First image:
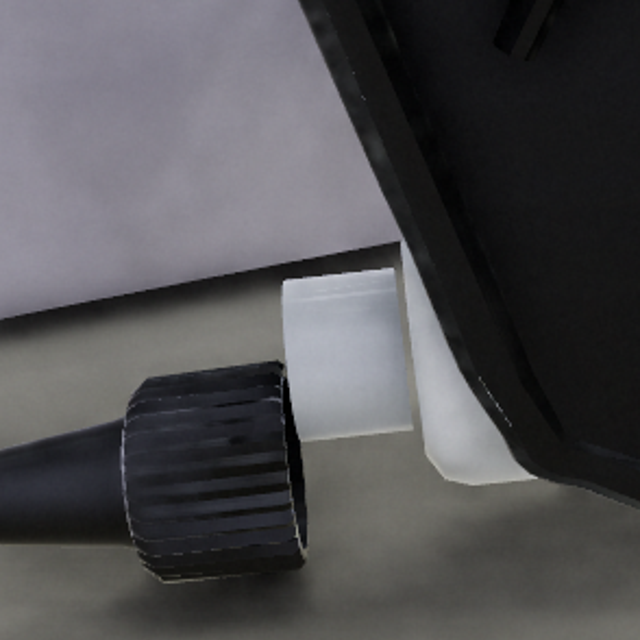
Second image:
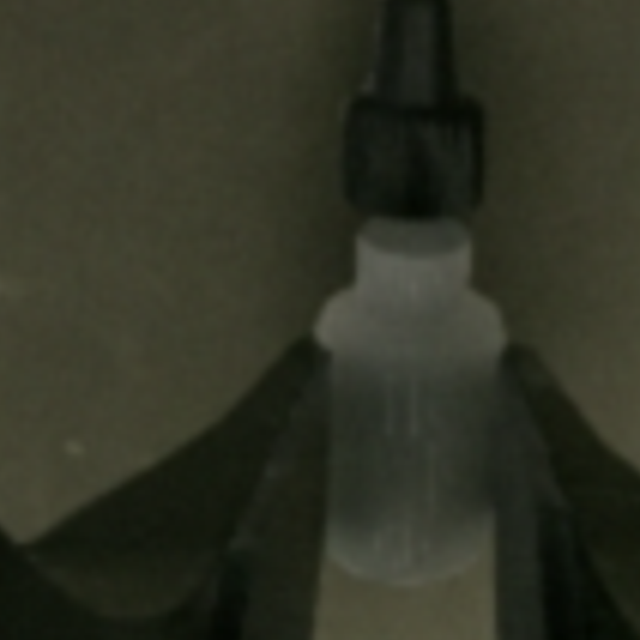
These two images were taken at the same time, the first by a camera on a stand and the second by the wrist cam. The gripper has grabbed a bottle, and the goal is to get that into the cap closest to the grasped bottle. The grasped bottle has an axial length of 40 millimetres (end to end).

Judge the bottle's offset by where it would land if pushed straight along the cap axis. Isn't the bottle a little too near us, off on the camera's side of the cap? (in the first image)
Yes

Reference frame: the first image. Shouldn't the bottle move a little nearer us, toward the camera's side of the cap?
No
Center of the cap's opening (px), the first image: (295, 461)
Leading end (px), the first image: (293, 360)
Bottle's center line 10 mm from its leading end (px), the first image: (427, 345)
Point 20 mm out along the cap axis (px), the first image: (560, 428)
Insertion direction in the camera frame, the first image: [-0.99, 0.13, 0.04]
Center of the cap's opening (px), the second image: (412, 196)
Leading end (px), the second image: (414, 233)
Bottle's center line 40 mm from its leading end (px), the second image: (402, 536)
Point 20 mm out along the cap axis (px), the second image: (408, 352)
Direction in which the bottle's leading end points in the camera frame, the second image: [0.03, -0.90, -0.44]
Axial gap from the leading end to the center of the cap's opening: 1 mm
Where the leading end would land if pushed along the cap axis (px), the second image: (415, 225)
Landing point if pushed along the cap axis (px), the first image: (279, 362)
